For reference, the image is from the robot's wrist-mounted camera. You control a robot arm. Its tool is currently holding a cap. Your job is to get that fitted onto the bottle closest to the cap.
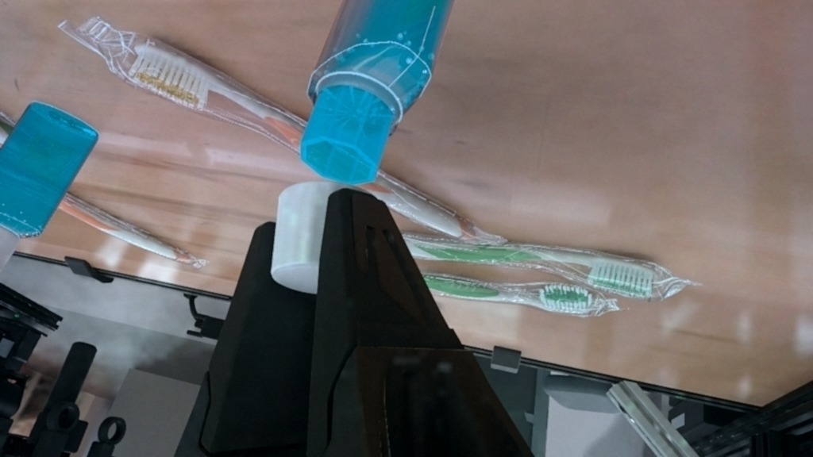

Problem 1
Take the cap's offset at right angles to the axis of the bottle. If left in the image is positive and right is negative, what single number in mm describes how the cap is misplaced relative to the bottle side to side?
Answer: -1.7 mm
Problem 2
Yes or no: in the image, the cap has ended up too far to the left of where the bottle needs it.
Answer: No
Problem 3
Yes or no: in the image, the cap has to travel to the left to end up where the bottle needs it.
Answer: Yes
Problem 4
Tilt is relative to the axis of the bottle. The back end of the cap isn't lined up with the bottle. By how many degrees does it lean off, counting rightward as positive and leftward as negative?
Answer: +12°
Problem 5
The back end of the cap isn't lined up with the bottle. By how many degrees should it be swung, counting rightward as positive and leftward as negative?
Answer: -12°
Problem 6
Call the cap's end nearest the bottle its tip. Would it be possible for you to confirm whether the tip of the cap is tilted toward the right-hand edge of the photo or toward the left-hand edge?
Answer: It is tilted toward the left-hand edge.
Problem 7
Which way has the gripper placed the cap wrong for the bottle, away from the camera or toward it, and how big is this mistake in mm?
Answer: Away from the camera, 9.4 mm.
